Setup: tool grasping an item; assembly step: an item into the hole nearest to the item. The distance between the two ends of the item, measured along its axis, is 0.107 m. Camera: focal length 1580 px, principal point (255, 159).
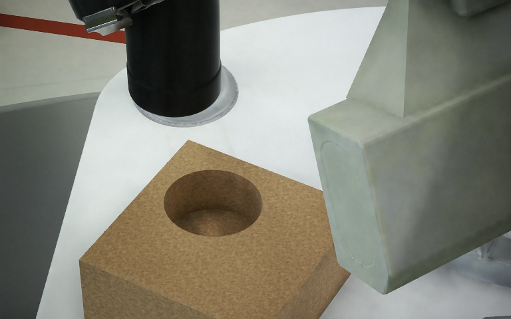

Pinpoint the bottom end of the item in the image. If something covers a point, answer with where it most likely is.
(175, 90)
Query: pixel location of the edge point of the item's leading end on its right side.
(221, 89)
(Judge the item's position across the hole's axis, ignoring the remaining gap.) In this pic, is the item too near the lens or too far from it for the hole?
Too far
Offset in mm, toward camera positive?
-20.8 mm
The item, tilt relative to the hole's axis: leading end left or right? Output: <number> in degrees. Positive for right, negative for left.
0.3
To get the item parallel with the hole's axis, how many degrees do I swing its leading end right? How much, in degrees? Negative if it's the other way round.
-0.3
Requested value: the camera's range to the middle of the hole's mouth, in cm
56.0 cm
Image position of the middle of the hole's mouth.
(213, 202)
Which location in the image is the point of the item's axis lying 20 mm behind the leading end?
(173, 45)
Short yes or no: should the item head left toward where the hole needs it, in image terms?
No
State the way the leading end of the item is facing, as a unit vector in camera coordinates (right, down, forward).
[0.00, 0.74, 0.67]
